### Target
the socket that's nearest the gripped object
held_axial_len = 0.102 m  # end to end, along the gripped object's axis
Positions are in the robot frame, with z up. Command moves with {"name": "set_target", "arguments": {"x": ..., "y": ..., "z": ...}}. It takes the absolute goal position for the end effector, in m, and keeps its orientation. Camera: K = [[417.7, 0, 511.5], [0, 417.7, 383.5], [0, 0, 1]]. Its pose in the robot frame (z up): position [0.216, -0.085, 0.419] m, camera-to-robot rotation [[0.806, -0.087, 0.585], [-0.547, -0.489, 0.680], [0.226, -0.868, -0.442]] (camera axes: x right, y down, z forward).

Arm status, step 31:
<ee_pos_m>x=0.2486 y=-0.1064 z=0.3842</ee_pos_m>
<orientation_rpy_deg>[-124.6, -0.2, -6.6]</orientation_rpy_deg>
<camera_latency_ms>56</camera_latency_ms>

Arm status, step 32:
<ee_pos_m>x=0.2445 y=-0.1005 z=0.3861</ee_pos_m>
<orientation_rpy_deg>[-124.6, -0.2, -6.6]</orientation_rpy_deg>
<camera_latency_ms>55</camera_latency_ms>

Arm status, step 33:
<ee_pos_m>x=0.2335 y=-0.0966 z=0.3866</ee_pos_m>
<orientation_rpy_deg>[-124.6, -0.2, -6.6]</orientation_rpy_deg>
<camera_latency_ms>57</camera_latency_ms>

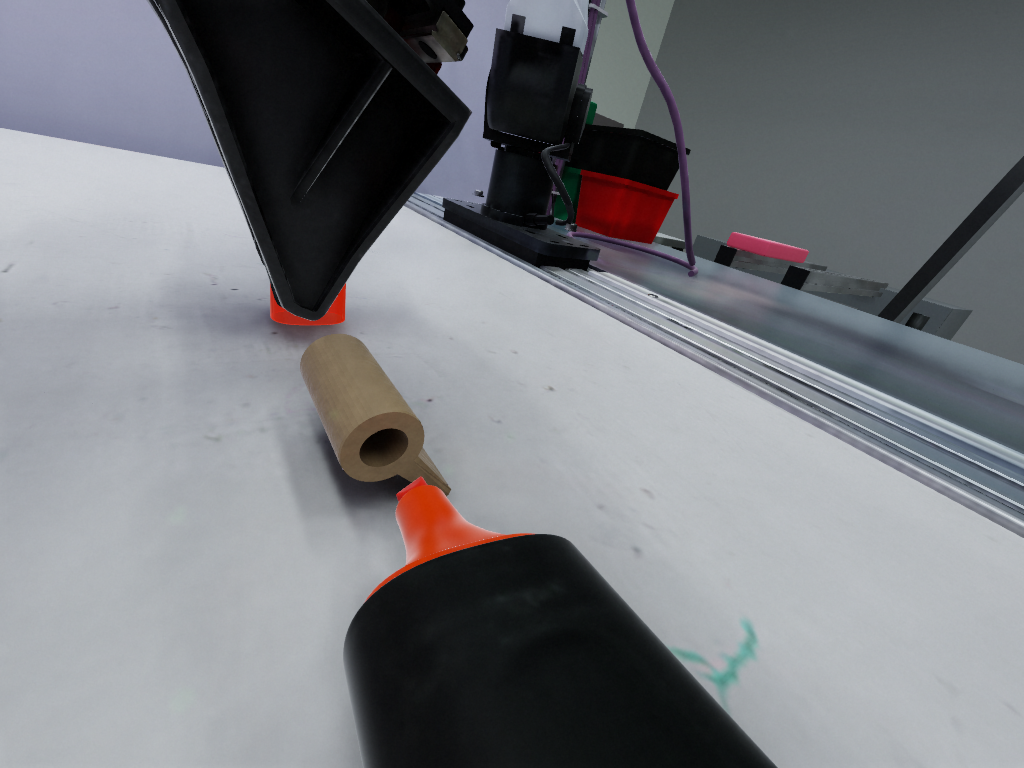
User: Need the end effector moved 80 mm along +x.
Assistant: {"name": "set_target", "arguments": {"x": 0.3135, "y": -0.0966, "z": 0.3866}}
